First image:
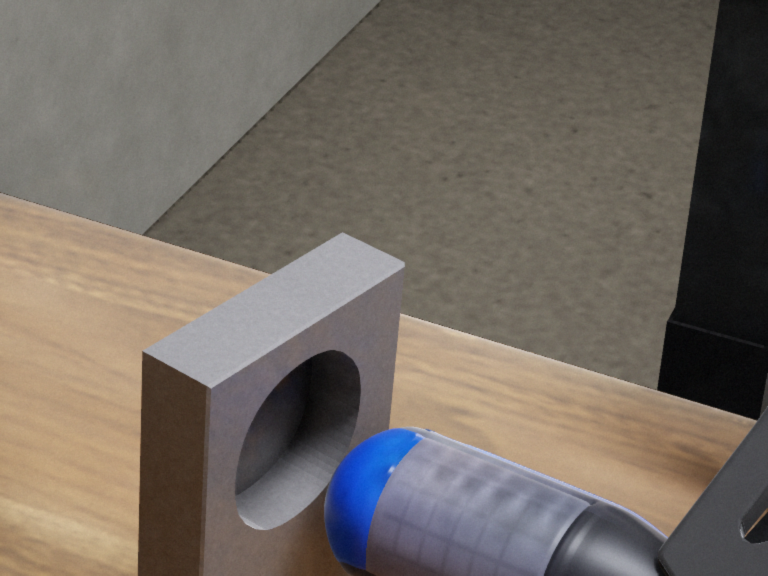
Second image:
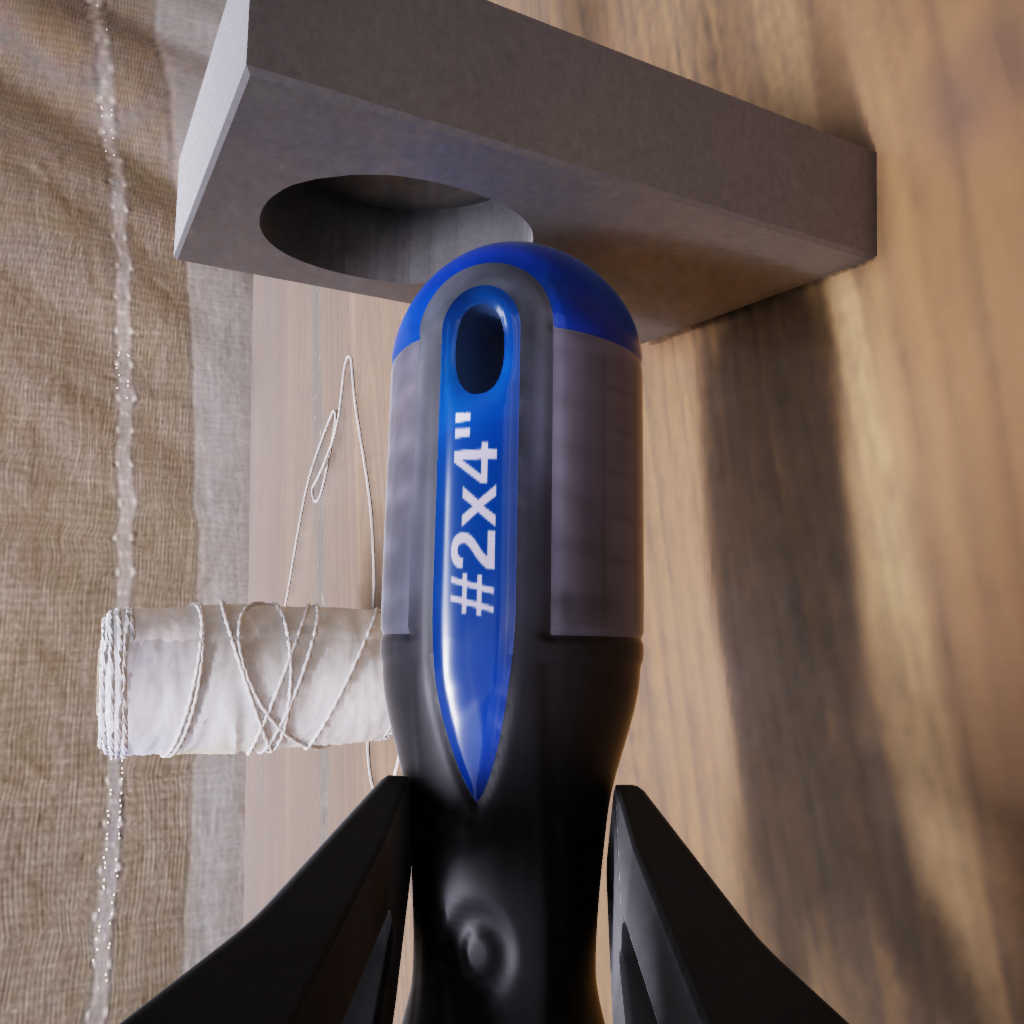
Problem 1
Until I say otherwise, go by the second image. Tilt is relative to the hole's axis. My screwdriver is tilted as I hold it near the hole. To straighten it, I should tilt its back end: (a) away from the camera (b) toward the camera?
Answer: a
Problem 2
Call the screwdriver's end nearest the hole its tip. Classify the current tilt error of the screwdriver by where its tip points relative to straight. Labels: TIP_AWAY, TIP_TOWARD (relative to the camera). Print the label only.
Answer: TIP_AWAY
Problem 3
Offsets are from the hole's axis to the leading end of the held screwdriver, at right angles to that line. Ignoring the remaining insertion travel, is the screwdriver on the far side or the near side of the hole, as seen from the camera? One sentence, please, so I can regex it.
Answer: It is on the near side.
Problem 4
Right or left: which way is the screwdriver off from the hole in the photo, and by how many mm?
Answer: Right, 17.1 mm
